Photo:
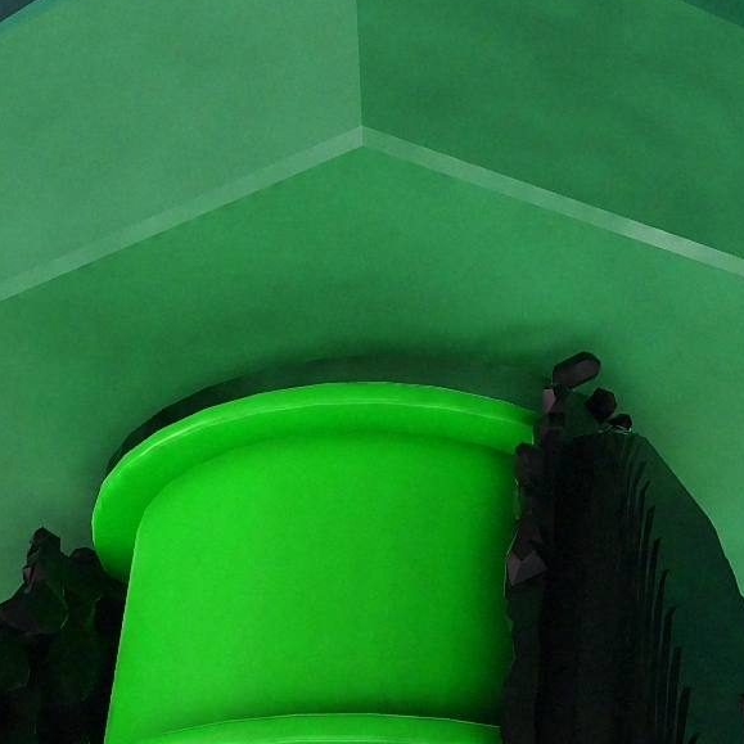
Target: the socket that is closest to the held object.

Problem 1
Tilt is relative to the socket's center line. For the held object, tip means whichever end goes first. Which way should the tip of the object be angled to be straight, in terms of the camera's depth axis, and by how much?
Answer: Toward the camera, 3°
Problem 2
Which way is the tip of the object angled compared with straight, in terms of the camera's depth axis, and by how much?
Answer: Away from the camera, 3°
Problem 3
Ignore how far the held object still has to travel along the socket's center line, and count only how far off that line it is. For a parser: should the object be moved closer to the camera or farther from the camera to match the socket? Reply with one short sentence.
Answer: It should be moved farther from the camera.
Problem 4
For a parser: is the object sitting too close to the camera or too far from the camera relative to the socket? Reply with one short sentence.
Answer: It is too close to the camera.
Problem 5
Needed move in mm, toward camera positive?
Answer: -5 mm
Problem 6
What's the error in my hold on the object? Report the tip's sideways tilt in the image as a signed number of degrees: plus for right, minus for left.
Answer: 4°
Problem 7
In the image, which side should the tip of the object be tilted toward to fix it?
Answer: Left
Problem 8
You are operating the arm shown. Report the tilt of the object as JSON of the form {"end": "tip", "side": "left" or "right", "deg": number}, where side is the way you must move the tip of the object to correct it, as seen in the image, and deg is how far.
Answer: {"end": "tip", "side": "left", "deg": 4}
